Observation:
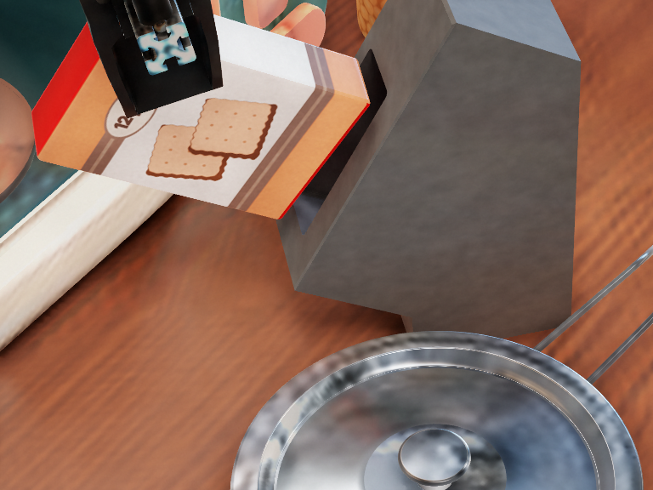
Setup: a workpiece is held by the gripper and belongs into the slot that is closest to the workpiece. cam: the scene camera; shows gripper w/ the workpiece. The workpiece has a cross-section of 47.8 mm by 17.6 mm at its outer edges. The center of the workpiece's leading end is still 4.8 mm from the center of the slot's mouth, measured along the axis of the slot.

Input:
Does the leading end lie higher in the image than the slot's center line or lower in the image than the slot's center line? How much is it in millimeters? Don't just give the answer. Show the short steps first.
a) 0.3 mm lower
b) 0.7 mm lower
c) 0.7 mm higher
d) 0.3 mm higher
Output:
Leading end at [320, 141], slot at [336, 143]
Gap along the axis ≈ 4.8 mm
Pushed straight in, it lands at [335, 145]
Its miss has a component of 2.5 px down in the image
Scale that way ≈ 3.74 px/mm
Offset = 2.5 / 3.74 = 0.7 mm
So: b
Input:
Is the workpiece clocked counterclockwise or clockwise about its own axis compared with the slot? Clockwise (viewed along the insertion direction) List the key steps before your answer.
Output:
Across its leading end, its midline runs from [276, 198] to [366, 80]
Matched to the slot, that would run from [278, 205] to [364, 73]
So it's rolled about 7° clockwise
So: Clockwise
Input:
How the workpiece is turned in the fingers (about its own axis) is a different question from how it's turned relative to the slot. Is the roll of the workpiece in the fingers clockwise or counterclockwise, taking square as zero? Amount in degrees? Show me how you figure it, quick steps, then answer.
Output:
Across its leading end, its midline runs from [276, 198] to [366, 80]
Square in the fingers, that would run from [279, 207] to [363, 71]
So it's rolled about 9° clockwise
So: 9° clockwise
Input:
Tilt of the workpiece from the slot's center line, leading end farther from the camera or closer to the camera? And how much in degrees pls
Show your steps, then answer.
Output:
If it were straight, the workpiece would be seen about 66° from end-on
It's seen about 61° from end-on
Its tail end leans 66 - 61 = 5° closer to the camera, so its leading end points farther from the camera
So: 5° farther
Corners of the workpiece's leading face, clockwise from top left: [359, 57], [373, 104], [281, 222], [270, 175]
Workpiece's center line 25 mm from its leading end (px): [239, 118]
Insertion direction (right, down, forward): [0.88, 0.21, 0.43]
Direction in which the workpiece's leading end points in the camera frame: [0.84, 0.21, 0.50]
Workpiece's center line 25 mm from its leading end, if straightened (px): [235, 118]
